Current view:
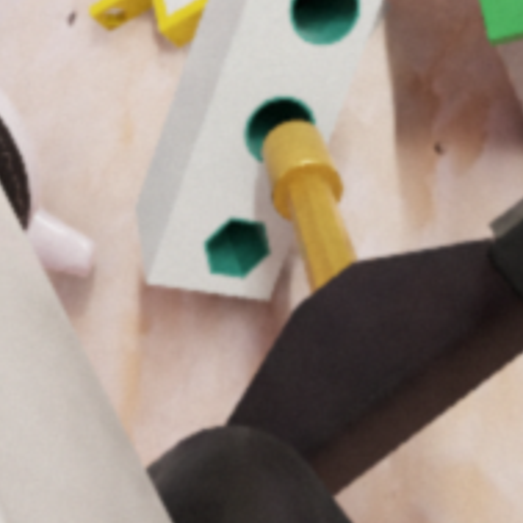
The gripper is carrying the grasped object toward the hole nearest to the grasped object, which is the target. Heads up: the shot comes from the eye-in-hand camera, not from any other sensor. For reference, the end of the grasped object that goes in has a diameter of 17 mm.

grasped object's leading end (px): (292, 146)

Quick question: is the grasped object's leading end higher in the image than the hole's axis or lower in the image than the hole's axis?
higher

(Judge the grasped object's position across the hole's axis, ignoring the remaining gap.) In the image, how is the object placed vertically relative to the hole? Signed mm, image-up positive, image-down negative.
+1.6 mm
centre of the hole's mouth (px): (280, 131)
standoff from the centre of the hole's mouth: 13.6 mm

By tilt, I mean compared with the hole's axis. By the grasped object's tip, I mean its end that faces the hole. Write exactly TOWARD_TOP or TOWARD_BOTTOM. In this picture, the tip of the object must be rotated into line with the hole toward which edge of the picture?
TOWARD_BOTTOM

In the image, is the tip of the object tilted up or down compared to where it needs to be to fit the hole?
up
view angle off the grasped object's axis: 32°

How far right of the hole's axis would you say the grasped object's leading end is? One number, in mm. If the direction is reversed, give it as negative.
-0.5
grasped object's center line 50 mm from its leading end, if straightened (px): (365, 253)

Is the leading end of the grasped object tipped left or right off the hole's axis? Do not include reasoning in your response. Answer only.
right

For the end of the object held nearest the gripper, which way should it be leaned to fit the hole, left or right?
right
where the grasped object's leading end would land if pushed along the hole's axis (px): (278, 125)
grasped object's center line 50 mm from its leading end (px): (334, 275)
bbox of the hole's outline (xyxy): [248, 99, 312, 162]
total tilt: 8°
